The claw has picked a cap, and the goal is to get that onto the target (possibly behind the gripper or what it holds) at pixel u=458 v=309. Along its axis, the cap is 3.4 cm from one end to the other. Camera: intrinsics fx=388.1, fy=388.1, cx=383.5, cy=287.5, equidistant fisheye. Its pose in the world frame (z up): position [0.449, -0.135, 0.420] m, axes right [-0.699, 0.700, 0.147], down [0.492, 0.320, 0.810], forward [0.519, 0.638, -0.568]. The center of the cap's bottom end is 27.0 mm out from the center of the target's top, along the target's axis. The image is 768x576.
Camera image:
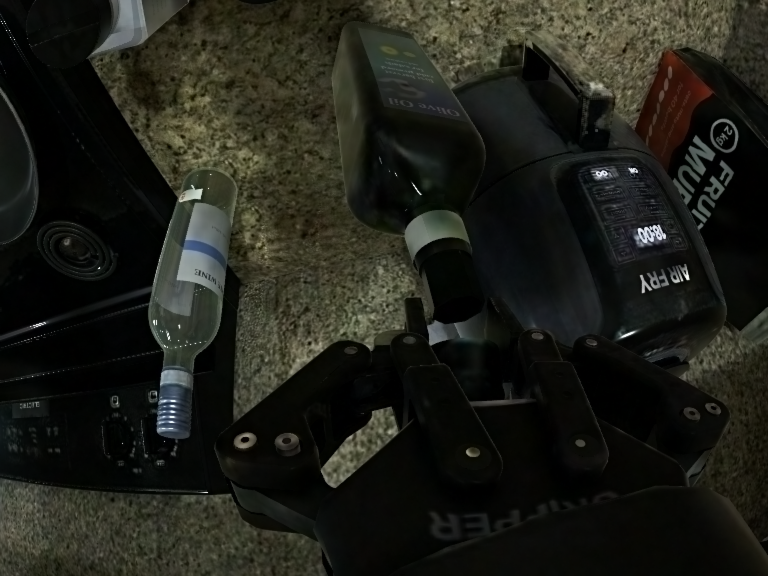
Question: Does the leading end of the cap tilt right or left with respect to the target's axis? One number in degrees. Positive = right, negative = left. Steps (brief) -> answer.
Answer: Leading end at x=460, y=354
10 mm back along its center line: x=462, y=378
If it were straight, that would be at x=466, y=377
The difference has a component of 4.0 px left
At about 2.6 px/mm, that's 4.0 / 2.6 = 1.5 mm
Its tail end leans asin(1.5 / 10) = 9° that way, so its leading end points right
So: 9

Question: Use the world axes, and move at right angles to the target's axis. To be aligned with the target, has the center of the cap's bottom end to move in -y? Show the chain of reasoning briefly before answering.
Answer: Move right ≈ 4.5 mm, along [-0.88, 0.47, 0.00]
Move away from the camera ≈ 13.4 mm, along [0.47, 0.88, 0.00]
y: 4.5 × 0.47 + 13.4 × 0.88 = 13.9 mm
So: No

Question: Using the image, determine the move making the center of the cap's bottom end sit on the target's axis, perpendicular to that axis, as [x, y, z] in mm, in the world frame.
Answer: [2.4, 14.0, 0.0]

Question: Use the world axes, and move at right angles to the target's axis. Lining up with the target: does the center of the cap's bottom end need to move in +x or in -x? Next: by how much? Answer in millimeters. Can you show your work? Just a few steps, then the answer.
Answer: Move right ≈ 4.5 mm, along [-0.88, 0.47, 0.00]
Move away from the camera ≈ 13.4 mm, along [0.47, 0.88, 0.00]
x: 4.5 × -0.88 + 13.4 × 0.47 = 2.3 mm
So: +x, 2.3 mm

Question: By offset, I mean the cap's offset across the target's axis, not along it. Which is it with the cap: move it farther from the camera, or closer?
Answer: Move it farther from the camera, 13.4 mm.

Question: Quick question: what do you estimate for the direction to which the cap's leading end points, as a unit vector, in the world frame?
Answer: [-0.13, 0.09, -0.99]

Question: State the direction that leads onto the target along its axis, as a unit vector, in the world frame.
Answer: [0.00, 0.00, -1.00]

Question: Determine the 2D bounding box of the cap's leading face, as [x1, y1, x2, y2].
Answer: [421, 337, 498, 368]

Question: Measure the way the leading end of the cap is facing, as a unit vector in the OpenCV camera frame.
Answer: [0.01, -0.84, 0.55]

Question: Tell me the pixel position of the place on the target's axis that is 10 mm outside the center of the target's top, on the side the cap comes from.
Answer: x=464, y=328

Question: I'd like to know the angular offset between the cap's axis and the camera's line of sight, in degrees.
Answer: 67 degrees

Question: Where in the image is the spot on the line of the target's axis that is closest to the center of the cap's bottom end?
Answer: x=474, y=363

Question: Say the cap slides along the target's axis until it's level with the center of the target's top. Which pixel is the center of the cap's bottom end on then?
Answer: x=445, y=298
